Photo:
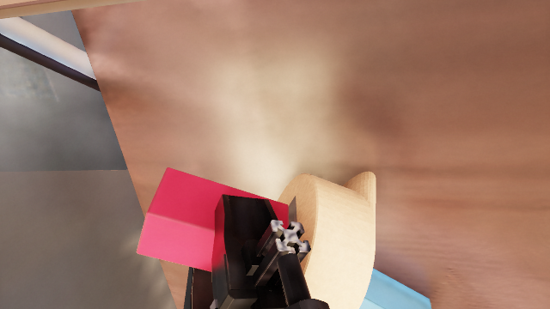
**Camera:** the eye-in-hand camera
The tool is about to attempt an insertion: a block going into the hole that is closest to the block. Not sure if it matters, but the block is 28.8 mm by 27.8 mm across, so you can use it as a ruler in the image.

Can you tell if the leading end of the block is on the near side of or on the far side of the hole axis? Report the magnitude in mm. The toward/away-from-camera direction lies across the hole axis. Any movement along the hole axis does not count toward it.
near side, 7.7 mm
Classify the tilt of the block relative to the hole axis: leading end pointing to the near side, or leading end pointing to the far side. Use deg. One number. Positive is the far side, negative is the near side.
0
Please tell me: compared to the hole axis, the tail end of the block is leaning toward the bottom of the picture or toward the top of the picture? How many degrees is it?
down, 1 degree
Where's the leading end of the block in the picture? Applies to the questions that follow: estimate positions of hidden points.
(277, 244)
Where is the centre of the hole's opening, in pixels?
(281, 242)
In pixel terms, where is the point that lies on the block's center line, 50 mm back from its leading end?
(174, 215)
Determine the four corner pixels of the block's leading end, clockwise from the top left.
(289, 204), (290, 252), (264, 286), (266, 238)
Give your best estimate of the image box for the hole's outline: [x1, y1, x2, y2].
[268, 202, 295, 284]
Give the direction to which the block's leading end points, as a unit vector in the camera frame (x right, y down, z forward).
[0.92, 0.32, 0.23]
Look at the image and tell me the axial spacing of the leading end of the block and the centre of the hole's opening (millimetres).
4.2 mm
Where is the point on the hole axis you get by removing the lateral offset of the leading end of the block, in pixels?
(273, 240)
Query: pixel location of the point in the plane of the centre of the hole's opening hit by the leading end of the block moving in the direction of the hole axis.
(285, 247)
